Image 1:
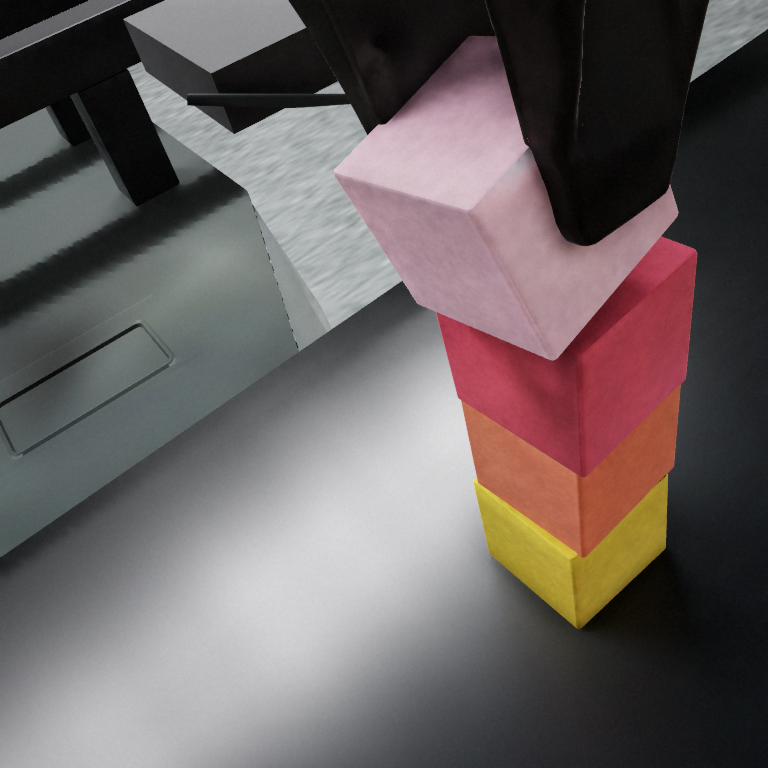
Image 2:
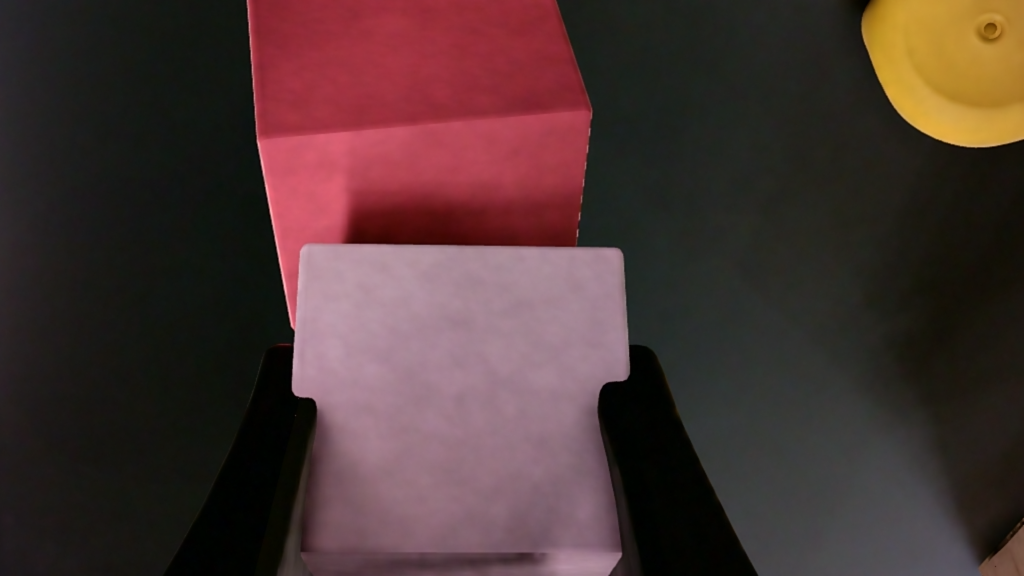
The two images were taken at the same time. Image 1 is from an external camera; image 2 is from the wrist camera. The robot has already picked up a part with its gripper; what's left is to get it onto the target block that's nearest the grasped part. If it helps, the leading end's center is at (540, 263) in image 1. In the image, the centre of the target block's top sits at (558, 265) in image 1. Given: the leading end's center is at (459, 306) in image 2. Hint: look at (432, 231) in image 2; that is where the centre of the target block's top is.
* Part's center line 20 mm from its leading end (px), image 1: (498, 178)
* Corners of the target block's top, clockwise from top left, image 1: (425, 281), (546, 190), (702, 248), (574, 360)
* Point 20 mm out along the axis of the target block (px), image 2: (456, 369)
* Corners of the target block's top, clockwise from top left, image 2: (254, 139), (597, 106), (572, 303), (291, 336)
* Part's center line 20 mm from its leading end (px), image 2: (458, 467)
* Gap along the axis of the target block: 6 mm
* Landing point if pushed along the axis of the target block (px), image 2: (451, 266)
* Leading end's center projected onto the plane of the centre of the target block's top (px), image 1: (543, 290)
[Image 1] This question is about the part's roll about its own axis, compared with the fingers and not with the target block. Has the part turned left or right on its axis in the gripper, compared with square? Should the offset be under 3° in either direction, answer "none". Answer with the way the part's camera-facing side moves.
none
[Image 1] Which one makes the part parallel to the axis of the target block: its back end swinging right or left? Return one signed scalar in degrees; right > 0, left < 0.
15
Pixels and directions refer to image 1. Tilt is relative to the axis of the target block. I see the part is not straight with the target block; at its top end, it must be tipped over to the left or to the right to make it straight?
It must be tipped to the right.
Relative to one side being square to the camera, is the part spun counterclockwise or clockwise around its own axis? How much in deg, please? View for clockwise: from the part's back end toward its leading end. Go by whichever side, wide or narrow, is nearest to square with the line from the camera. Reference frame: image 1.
33° counterclockwise
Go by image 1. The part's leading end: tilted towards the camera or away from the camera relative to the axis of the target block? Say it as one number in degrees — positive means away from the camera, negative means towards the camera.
4
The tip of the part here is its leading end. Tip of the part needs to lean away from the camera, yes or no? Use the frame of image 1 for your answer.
No
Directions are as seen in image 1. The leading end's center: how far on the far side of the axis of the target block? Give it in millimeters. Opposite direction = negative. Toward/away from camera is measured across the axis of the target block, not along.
-7
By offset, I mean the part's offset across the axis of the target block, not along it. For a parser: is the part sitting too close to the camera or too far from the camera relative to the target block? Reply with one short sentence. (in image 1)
It is too close to the camera.
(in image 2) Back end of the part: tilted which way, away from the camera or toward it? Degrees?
Away from the camera, 13°
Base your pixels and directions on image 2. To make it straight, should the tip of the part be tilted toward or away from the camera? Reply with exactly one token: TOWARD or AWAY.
AWAY
